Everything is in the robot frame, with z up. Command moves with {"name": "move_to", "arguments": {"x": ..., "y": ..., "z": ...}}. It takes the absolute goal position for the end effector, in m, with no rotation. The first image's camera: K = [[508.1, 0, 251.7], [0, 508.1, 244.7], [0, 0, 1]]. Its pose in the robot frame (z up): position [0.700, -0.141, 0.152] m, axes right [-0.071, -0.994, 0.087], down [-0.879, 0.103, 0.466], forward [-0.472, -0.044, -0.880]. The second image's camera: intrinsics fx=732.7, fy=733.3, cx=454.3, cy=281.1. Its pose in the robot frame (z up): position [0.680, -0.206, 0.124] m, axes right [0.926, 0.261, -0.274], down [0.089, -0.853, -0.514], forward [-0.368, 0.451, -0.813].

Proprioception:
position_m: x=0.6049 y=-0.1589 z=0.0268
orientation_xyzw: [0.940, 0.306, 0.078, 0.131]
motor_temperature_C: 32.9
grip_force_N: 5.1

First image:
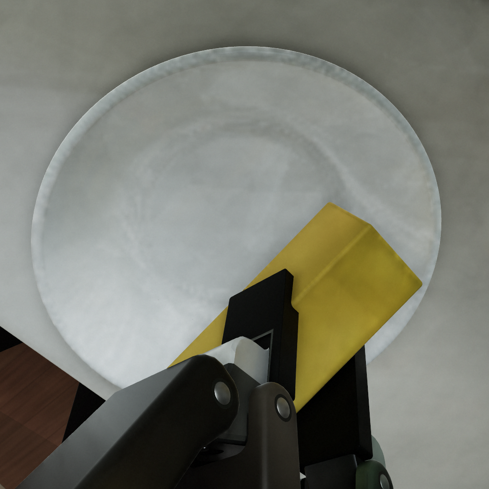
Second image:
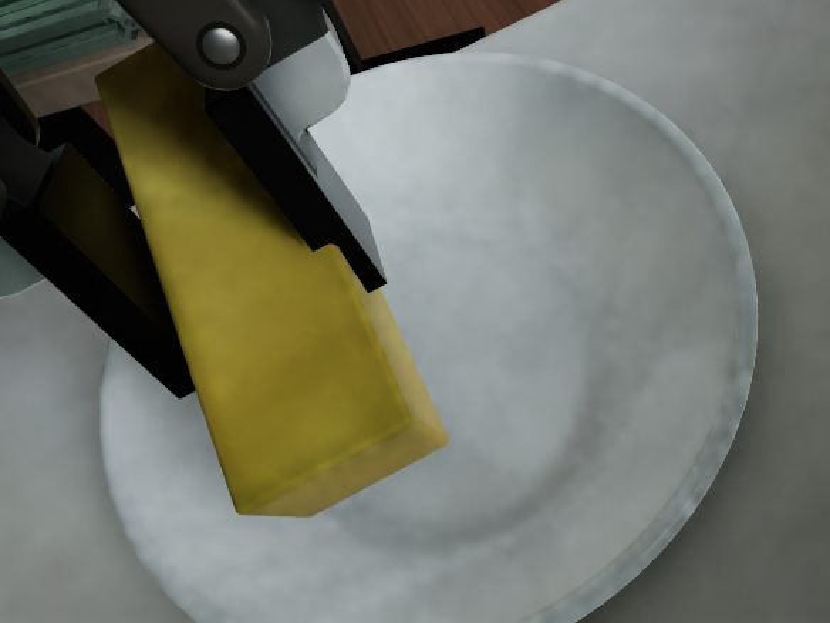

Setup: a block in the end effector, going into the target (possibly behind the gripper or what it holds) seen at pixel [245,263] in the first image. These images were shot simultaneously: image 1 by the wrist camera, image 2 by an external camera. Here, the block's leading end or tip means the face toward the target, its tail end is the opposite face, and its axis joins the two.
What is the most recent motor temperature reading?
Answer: 32.9 C

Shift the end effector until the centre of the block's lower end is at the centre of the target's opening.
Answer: {"name": "move_to", "arguments": {"x": 0.6194, "y": -0.1545, "z": 0.0143}}

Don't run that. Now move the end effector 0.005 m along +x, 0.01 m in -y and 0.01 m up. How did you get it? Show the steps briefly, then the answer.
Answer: Now at x=0.6049 y=-0.1589 z=0.0268
Move by x=0.0050 y=-0.0100 z=0.0100
x: 0.6049 + 0.0050 = 0.6099
y: -0.1589 - 0.0100 = -0.1689
z: 0.0268 + 0.0100 = 0.0368
Answer: {"name": "move_to", "arguments": {"x": 0.6099, "y": -0.1689, "z": 0.0368}}
